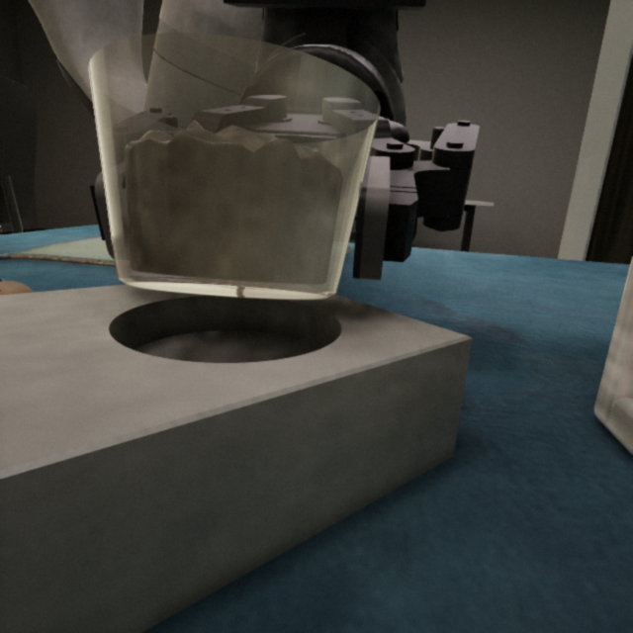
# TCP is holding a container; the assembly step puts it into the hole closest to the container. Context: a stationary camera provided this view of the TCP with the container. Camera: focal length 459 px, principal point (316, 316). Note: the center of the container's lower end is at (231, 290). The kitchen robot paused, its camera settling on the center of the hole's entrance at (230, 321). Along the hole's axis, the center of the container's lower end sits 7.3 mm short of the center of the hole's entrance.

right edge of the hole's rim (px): (339, 321)
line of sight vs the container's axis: 87 deg
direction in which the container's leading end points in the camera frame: [-0.08, 0.99, 0.10]
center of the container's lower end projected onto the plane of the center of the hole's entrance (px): (231, 321)

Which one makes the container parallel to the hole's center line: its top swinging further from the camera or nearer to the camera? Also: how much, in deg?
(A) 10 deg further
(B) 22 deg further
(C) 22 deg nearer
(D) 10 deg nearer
D

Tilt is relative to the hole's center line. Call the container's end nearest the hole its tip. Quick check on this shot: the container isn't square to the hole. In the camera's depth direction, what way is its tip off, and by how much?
Toward the camera, 10°

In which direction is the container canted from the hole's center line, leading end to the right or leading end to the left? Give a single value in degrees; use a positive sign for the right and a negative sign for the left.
-3

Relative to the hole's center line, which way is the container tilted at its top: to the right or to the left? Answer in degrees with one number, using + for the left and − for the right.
-3
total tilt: 10 deg
